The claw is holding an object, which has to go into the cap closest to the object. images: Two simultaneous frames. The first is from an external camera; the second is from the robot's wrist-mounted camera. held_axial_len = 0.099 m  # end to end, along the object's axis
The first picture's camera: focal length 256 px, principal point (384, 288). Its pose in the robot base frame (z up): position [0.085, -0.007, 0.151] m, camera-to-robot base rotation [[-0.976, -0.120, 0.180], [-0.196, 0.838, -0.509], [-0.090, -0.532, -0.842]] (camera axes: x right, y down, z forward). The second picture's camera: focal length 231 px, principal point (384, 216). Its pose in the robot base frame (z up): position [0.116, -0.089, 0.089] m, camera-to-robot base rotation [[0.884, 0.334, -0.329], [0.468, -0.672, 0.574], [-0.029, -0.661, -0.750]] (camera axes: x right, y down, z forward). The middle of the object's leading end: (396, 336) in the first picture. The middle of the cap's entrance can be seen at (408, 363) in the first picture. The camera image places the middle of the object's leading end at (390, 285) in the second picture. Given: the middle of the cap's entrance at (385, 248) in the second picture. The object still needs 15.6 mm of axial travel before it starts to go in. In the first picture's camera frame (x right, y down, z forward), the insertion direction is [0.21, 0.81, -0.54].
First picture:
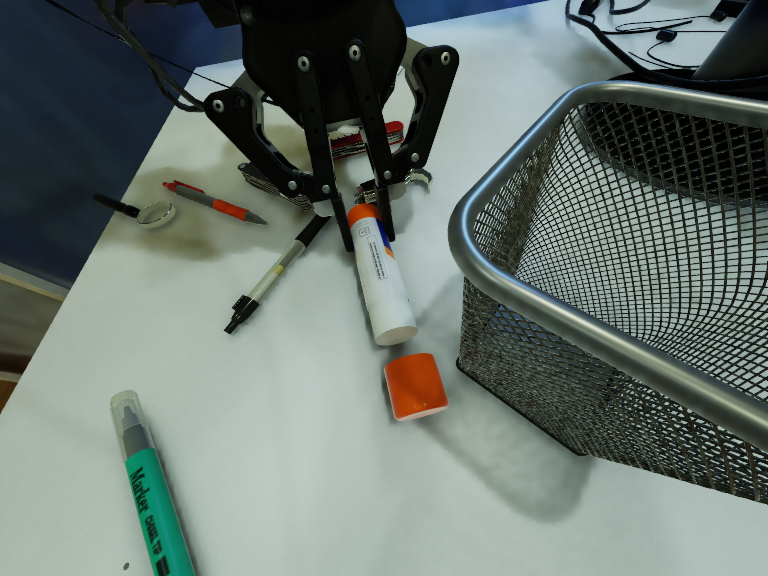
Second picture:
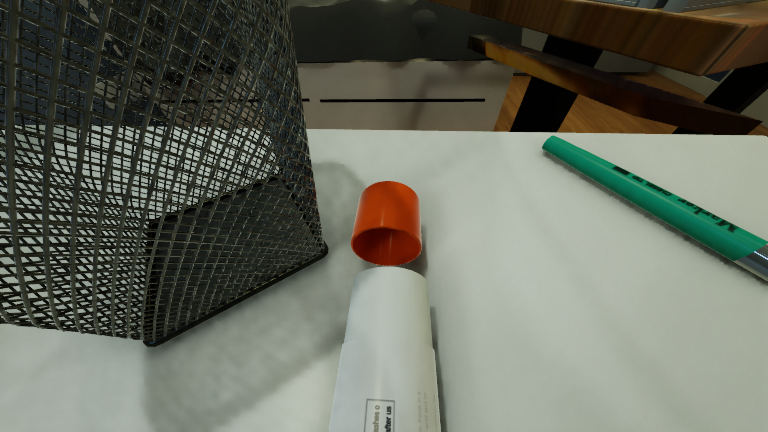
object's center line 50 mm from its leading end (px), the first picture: (377, 266)
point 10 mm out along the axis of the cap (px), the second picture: (383, 272)
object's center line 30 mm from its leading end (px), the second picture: (385, 399)
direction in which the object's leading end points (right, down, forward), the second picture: [0.06, -0.74, 0.67]
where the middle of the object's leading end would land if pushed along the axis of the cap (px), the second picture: (392, 246)
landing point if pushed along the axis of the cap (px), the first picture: (404, 363)

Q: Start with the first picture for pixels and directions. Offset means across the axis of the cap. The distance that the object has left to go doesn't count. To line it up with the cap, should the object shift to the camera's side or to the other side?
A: the other side

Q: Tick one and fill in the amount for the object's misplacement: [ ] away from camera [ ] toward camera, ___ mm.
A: Toward camera, 1.8 mm

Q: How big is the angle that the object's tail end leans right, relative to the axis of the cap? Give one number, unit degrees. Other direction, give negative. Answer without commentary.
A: -0.8

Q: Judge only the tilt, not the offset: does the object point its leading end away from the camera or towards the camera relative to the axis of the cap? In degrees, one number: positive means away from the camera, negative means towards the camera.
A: 1.3
